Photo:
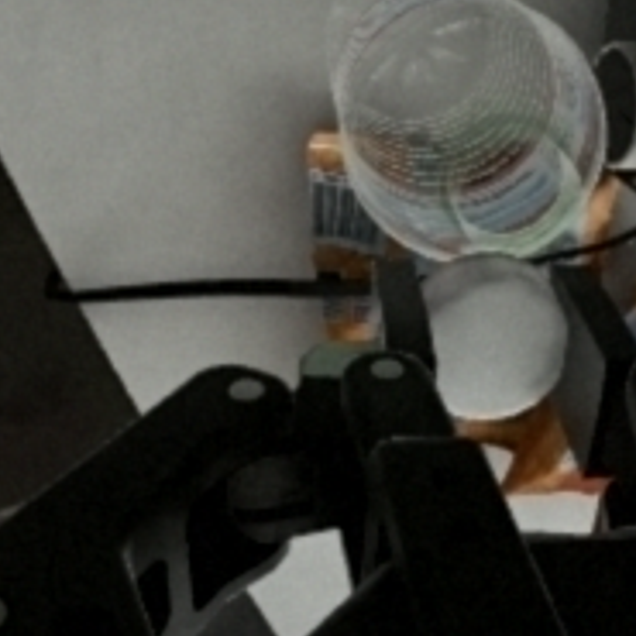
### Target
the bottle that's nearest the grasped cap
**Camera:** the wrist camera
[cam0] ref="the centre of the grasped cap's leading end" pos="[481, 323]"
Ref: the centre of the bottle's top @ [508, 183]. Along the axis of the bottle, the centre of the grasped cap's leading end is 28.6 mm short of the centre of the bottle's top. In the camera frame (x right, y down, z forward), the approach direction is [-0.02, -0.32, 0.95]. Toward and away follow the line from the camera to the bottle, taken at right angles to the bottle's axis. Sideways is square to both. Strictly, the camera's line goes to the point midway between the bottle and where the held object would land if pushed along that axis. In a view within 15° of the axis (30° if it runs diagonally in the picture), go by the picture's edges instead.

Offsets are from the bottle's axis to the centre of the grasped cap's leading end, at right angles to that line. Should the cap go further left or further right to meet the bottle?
right
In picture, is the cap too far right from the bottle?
No
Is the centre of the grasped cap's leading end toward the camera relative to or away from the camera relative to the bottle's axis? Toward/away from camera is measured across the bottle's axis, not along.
away
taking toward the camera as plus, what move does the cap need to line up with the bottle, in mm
+9 mm
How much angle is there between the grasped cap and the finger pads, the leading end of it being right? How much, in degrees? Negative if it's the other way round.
-0.4
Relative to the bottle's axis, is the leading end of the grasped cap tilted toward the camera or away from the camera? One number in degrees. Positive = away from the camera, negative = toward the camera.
-0.1
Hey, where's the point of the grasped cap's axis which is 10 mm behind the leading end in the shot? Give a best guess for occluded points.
[491, 351]
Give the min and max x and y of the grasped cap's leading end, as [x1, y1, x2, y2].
[404, 251, 557, 389]
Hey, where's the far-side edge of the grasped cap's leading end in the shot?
[511, 380]
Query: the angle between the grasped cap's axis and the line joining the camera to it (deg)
29.8°
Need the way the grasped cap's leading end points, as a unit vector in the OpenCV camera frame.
[0.00, -0.34, 0.94]
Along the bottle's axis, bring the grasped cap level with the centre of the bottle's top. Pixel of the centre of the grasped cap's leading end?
[456, 257]
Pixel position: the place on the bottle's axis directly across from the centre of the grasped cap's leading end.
[544, 238]
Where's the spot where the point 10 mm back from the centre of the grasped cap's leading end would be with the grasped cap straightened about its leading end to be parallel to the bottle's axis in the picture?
[492, 350]
